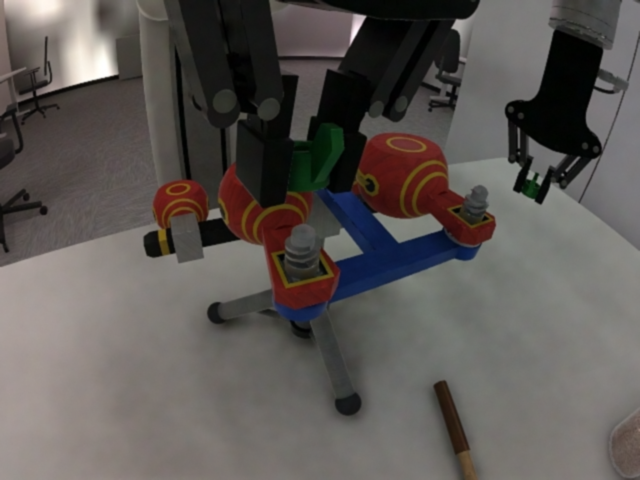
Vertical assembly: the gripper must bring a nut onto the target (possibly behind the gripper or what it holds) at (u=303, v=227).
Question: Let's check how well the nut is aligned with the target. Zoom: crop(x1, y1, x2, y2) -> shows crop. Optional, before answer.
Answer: crop(230, 110, 390, 270)
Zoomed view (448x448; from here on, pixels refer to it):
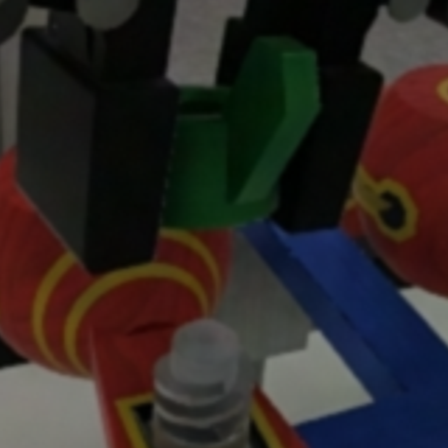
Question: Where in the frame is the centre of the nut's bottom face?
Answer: (190,204)
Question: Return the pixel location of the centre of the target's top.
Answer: (206,329)
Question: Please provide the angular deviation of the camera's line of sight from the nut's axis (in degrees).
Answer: 72.2°
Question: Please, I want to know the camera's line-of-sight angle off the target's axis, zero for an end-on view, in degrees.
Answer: 53.2°
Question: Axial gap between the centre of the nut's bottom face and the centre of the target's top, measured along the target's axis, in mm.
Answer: 10.7 mm
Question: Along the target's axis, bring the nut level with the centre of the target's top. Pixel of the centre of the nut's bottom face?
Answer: (185,289)
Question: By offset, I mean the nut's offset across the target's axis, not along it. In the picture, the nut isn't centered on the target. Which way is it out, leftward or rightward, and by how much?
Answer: Leftward, 2.4 mm
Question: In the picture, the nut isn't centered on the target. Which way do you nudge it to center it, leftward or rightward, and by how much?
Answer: Rightward, 2.4 mm
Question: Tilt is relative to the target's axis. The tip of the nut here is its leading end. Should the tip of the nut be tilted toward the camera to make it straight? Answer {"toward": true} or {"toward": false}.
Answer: {"toward": false}
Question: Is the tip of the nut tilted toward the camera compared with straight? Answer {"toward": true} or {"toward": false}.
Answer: {"toward": true}
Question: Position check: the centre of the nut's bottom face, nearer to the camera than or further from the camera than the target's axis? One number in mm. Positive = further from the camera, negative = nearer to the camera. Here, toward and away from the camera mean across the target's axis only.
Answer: 7.1
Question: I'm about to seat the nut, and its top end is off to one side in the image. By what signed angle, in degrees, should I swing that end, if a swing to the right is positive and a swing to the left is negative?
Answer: 2.6°
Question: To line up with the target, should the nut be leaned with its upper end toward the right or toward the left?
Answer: Its upper end should be leaned toward the right.
